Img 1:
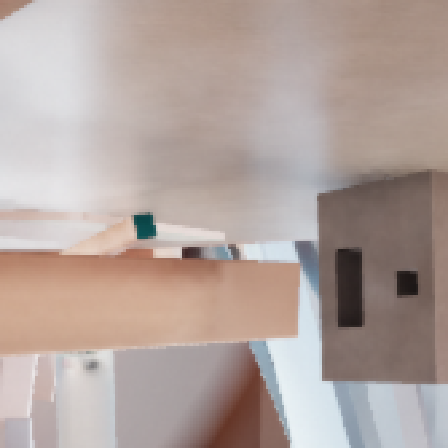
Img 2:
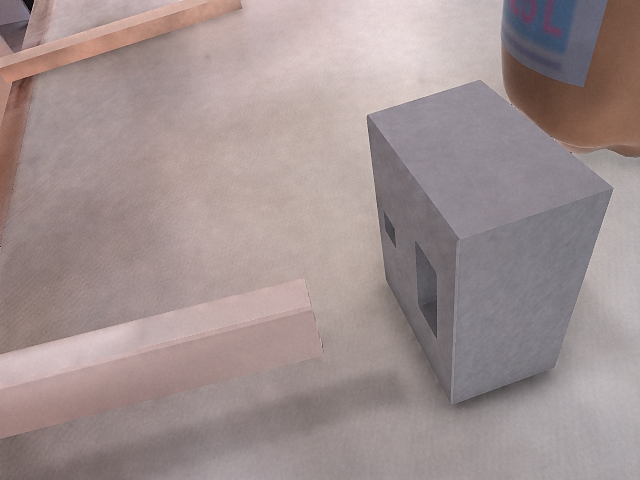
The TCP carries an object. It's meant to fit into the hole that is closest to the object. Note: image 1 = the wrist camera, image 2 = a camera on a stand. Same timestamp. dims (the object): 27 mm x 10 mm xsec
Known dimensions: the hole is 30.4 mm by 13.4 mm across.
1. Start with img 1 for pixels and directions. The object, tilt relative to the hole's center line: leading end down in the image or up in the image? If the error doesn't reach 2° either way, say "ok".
ok
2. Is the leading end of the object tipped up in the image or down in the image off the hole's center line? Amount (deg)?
up, 1°
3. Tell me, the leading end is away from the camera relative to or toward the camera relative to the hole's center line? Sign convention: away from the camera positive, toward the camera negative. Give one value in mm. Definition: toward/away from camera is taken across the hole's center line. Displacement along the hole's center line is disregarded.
-0.5
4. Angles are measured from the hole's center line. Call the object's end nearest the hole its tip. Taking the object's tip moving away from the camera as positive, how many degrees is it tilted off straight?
5°
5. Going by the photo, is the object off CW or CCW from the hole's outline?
It's off 7° CW.
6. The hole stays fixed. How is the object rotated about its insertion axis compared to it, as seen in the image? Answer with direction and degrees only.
clockwise 7 degrees
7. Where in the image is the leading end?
x=289, y=299
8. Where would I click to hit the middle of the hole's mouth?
x=349, y=288
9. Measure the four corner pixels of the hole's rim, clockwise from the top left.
x=335, y=250, x=361, y=246, x=363, y=326, x=337, y=328
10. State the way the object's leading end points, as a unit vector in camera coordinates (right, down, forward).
[0.71, -0.07, 0.70]
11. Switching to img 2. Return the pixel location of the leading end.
x=314, y=318
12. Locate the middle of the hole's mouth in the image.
x=426, y=291
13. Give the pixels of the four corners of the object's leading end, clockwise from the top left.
x=303, y=276, x=317, y=326, x=324, y=356, x=311, y=308
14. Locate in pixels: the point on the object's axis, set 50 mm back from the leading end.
x=134, y=364
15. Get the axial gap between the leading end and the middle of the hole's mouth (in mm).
32.5 mm
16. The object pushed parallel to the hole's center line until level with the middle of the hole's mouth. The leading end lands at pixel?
x=425, y=280
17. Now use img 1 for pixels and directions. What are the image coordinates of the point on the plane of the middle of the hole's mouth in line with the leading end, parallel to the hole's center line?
x=350, y=300
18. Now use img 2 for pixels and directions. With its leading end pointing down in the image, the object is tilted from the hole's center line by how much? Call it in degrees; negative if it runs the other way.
5
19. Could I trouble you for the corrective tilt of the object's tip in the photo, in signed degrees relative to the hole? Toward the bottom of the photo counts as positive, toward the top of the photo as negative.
-5°
